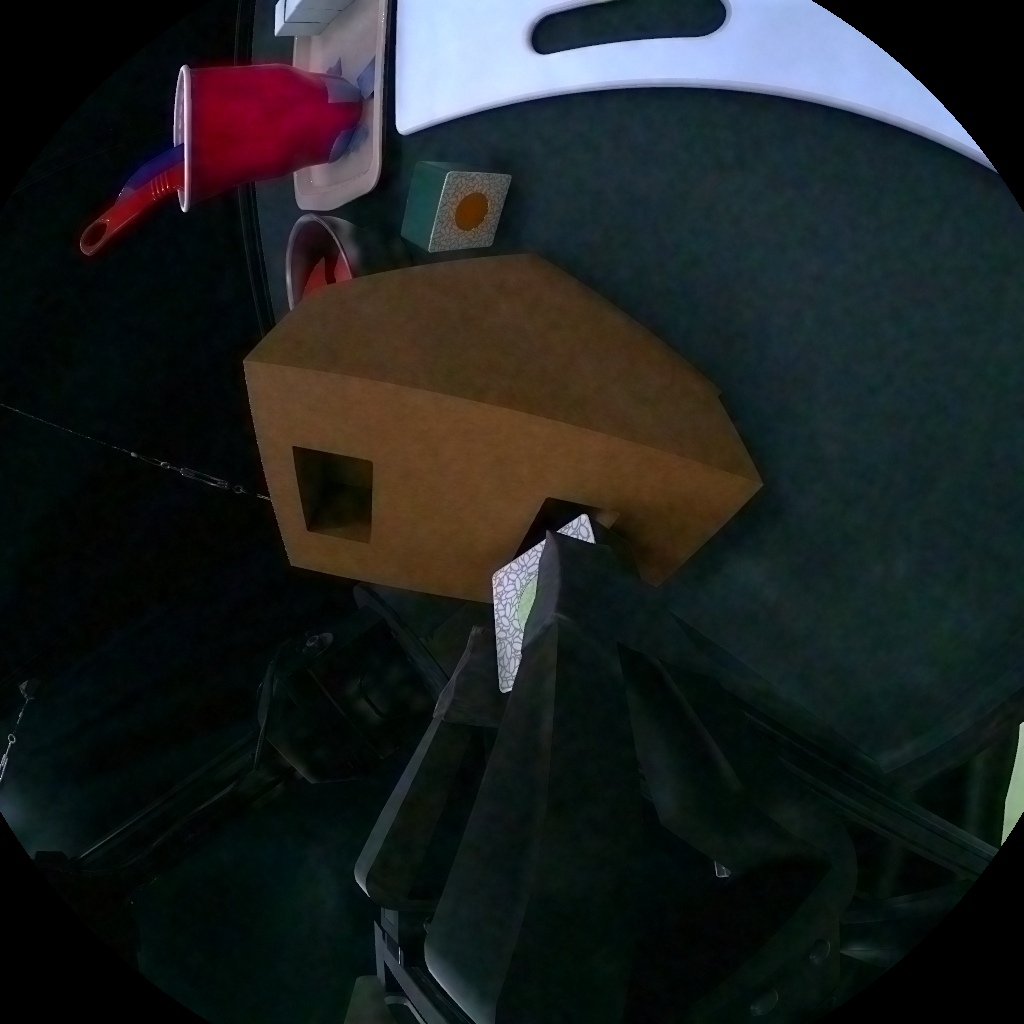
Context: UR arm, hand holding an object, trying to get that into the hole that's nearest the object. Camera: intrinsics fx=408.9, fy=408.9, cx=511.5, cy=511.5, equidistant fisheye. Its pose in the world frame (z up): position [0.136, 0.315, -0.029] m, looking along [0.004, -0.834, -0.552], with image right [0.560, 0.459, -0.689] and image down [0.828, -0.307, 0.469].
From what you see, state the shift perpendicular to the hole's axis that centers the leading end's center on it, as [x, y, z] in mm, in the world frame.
[0.2, 0.1, -0.2]
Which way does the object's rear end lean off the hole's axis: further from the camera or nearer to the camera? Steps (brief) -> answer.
Leading end at (559,557)
10 mm back along its center line: (565,587)
If it were straight, that would be at (561,588)
The difference has a component of 0.5 px nearer to the camera
At about 1.7 px/mm, that's 0.5 / 1.7 = 0.3 mm
Its rear end leans asin(0.3 / 10) = 2° that way, so its leading end points further from the camera
Answer: nearer
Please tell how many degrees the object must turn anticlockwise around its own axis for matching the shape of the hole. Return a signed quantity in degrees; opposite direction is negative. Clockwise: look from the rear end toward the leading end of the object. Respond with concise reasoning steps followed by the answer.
Across its leading end, its midline runs from (516,584) to (609,526)
Matched to the hole, that would run from (539,589) to (584,517)
So it's rolled about 28° clockwise
Answer: +28
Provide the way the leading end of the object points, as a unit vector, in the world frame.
[-0.66, -0.36, -0.66]
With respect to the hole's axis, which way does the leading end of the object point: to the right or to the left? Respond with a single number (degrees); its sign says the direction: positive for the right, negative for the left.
-6
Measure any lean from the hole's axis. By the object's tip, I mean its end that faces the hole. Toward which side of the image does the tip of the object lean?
Left
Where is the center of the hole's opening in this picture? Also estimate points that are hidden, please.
(559,543)
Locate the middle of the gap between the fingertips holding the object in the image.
(521,587)
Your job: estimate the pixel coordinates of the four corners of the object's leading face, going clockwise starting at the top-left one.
(491,573), (585,510), (629,540), (539,594)
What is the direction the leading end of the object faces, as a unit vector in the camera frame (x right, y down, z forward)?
[-0.08, -0.75, 0.66]
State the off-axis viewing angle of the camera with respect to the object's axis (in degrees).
56°
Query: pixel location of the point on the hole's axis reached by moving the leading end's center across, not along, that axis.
(560,557)
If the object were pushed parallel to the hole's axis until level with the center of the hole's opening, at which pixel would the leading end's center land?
(558,543)
